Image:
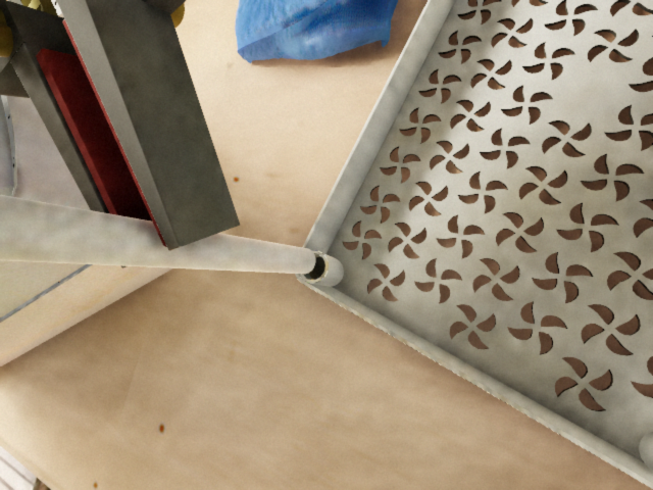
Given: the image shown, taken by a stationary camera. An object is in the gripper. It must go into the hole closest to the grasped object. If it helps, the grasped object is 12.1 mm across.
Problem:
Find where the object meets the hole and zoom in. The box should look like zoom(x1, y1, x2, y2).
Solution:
zoom(230, 210, 340, 320)
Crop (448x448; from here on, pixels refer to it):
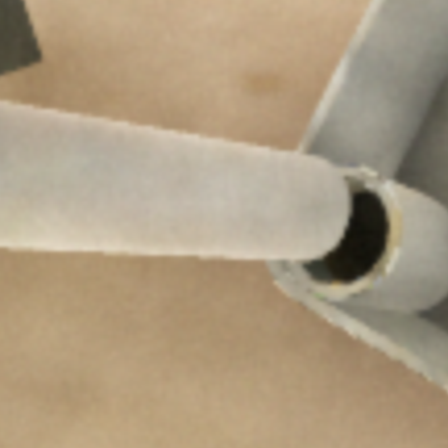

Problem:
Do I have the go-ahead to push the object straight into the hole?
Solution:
No. Tilt the object's rear end 7.0° toward the top of the picture and 7.0° to the near side, pivoting on its leading end. Move the object 1.4 mm toward the bottom of the picture and 3.2 mm to the near side. Then slide it straight in.

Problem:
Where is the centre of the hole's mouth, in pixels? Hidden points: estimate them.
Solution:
[338, 230]

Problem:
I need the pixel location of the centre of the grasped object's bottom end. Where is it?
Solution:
[307, 208]

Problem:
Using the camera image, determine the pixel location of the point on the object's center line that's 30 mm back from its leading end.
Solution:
[136, 189]

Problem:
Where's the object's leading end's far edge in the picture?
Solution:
[267, 193]

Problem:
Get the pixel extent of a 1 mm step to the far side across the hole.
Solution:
7.7

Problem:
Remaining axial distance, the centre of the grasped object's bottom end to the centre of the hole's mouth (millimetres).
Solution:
3.2 mm

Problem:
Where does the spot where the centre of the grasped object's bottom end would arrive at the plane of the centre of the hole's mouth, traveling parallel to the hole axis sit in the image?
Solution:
[318, 212]
